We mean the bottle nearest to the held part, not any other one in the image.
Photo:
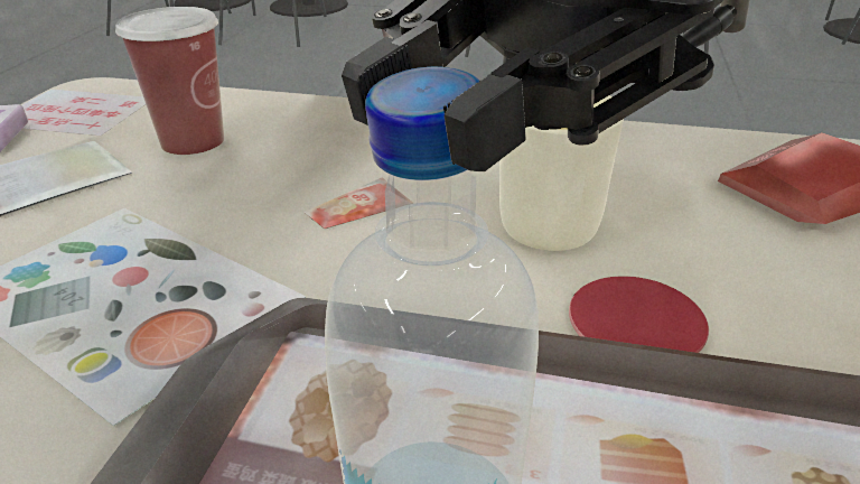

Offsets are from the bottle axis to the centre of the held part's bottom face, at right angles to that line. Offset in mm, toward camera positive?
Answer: -2.7 mm
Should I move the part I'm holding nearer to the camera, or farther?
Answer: I should move it nearer.
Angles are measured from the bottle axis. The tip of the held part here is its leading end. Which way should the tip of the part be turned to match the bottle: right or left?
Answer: Left
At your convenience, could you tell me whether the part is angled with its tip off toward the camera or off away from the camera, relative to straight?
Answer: Away
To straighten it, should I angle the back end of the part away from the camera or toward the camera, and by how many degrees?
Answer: Away from the camera, 5 degrees
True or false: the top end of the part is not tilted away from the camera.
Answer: True
